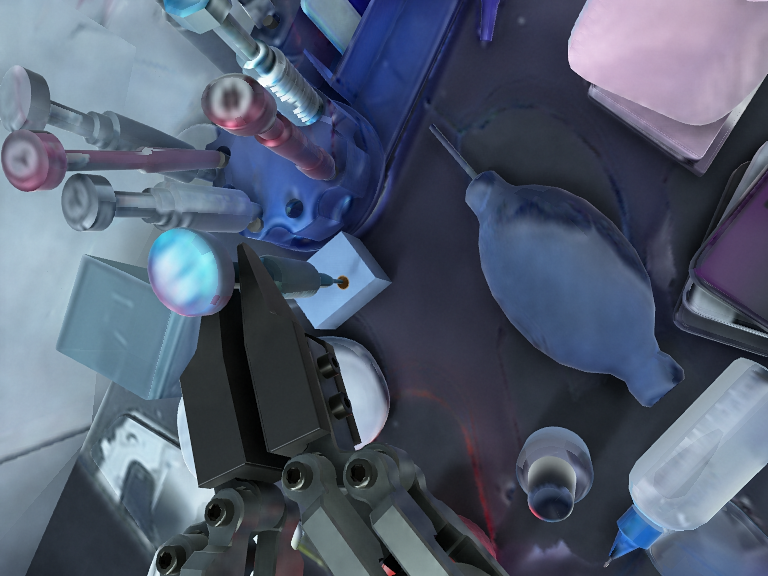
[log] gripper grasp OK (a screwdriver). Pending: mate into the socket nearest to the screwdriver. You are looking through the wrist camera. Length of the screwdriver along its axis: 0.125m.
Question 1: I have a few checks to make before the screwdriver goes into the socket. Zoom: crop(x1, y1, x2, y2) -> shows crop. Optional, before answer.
crop(280, 240, 380, 340)
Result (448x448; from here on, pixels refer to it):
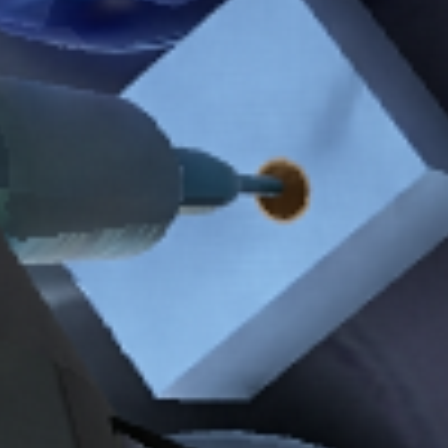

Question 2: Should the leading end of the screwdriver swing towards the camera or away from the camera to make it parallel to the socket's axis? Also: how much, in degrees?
Towards, 5 deg

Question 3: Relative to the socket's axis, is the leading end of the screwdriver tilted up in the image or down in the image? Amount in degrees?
Up, 3 deg

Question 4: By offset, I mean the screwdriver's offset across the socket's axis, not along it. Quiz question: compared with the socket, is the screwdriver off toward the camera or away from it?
Toward it

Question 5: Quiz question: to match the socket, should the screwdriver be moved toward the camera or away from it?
Away from it

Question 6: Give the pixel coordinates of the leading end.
(281, 186)

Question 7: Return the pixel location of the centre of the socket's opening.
(282, 190)

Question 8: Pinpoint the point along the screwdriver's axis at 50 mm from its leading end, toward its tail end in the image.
(91, 175)

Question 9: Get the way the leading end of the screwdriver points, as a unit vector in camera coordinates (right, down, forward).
[0.22, 0.01, 0.98]

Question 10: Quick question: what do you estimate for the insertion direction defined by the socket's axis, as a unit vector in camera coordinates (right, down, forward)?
[0.30, 0.08, 0.95]

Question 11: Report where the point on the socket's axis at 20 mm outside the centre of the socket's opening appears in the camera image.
(201, 171)

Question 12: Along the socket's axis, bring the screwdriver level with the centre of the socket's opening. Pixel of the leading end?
(302, 191)
